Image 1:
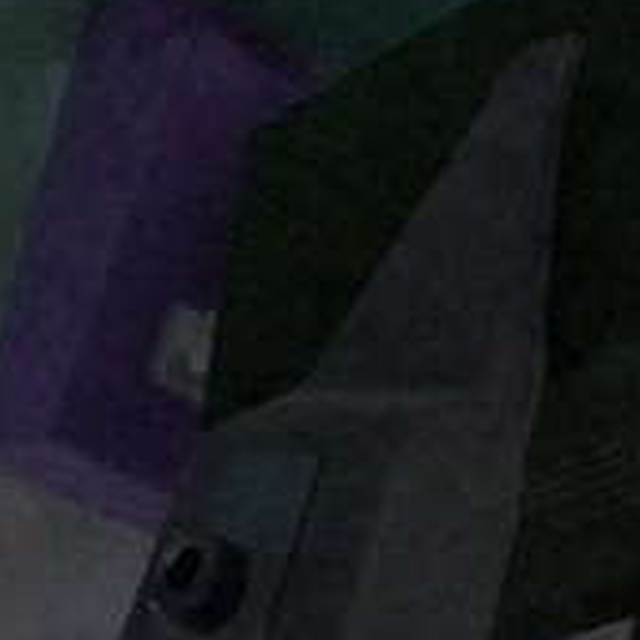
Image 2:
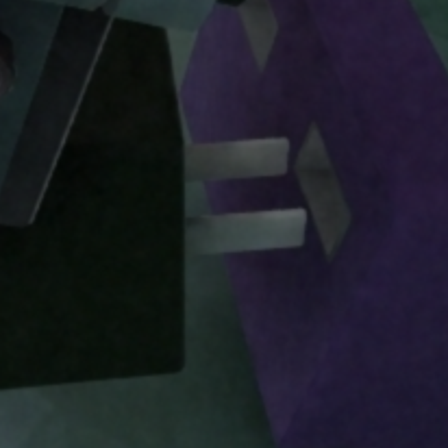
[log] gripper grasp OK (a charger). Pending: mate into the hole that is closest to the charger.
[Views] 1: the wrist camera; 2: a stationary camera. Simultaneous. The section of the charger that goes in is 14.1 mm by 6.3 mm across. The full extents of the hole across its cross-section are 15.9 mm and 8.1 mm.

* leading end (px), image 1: [240, 371]
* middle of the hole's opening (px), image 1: [228, 371]
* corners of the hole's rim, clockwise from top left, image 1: [180, 304], [294, 365], [274, 437], [156, 378]
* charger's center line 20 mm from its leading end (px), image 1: [387, 302]
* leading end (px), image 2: [295, 190]
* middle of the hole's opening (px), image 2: [321, 190]
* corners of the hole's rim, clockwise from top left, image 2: [314, 126], [348, 214], [327, 257], [296, 169]
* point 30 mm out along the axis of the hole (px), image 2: [95, 183]
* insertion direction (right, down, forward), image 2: [0.95, 0.04, 0.32]
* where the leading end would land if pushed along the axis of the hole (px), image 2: [326, 191]
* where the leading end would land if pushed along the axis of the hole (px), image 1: [215, 377]
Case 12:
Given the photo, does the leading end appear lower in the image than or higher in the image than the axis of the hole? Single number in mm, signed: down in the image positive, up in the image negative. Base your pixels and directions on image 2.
0.1
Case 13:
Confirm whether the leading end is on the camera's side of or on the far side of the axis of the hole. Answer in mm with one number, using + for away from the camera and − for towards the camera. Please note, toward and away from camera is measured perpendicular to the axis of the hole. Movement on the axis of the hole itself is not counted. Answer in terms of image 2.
-1.7
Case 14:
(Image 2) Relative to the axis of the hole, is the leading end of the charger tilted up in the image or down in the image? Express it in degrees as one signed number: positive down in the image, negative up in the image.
-6
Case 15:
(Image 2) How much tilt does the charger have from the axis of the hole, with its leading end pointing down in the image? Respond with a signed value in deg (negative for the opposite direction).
-6
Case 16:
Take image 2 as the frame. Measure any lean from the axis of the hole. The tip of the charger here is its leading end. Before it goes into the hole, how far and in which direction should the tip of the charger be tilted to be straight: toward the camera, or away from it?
13° away from the camera
